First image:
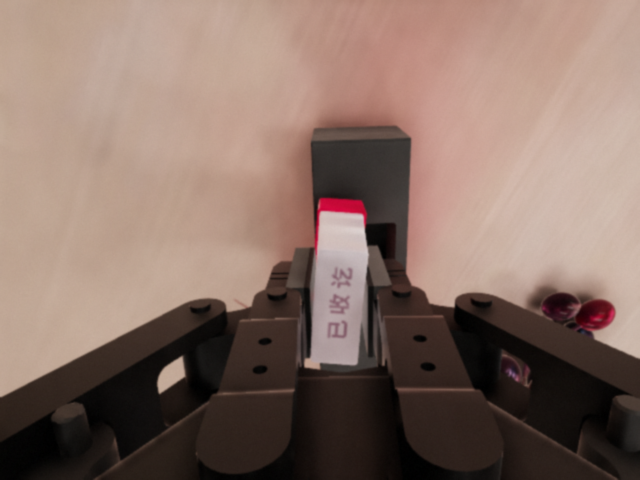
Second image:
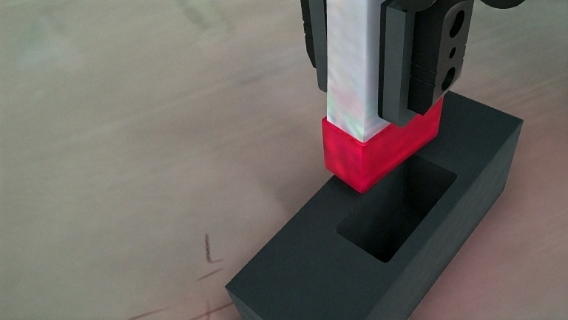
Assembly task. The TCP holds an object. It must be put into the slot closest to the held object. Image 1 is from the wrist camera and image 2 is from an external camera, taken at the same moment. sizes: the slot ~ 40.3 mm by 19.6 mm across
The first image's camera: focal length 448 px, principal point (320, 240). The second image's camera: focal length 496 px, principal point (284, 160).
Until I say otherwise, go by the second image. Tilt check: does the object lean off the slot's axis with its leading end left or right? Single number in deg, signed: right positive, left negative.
-3

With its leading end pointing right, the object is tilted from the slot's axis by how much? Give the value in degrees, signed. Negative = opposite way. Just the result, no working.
-3

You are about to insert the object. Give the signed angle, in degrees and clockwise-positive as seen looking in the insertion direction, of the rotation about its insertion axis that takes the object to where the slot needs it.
-6°

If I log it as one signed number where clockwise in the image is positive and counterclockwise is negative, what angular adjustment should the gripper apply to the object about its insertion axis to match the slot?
-6°

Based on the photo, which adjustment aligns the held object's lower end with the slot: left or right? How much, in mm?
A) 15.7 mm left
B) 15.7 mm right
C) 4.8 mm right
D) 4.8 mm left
C

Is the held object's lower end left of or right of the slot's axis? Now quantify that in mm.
left, 4.8 mm

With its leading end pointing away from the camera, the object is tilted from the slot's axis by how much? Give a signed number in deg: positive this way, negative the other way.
-5

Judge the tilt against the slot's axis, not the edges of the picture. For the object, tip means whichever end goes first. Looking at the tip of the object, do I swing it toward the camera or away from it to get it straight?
Away

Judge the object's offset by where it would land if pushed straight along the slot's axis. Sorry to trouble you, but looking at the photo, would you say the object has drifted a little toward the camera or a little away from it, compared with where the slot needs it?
away

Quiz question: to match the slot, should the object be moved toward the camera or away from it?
Toward it
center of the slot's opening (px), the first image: (371, 268)
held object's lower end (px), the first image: (336, 244)
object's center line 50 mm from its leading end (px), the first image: (338, 290)
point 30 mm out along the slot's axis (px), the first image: (379, 302)
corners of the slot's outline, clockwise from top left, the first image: (348, 224), (396, 222), (393, 309), (349, 310)
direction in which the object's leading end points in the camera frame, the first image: [0.03, -0.27, 0.96]
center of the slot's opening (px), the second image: (397, 202)
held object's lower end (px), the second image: (381, 150)
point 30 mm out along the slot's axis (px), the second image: (398, 137)
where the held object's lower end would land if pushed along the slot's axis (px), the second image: (382, 157)
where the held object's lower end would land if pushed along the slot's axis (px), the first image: (336, 241)
